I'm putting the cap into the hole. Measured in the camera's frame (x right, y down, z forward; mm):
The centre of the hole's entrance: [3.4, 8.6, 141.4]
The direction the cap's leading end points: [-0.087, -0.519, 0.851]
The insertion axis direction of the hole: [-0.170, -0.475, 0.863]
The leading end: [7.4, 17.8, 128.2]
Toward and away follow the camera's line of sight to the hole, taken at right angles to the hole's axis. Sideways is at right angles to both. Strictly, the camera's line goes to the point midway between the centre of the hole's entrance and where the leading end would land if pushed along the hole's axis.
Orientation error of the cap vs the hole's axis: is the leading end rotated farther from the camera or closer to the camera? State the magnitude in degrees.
closer, 1°
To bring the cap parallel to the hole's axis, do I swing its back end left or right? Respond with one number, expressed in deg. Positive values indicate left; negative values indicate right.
-5
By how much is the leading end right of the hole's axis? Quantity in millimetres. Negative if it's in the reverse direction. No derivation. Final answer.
+1
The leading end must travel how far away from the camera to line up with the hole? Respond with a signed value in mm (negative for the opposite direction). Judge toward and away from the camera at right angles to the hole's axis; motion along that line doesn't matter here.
-2
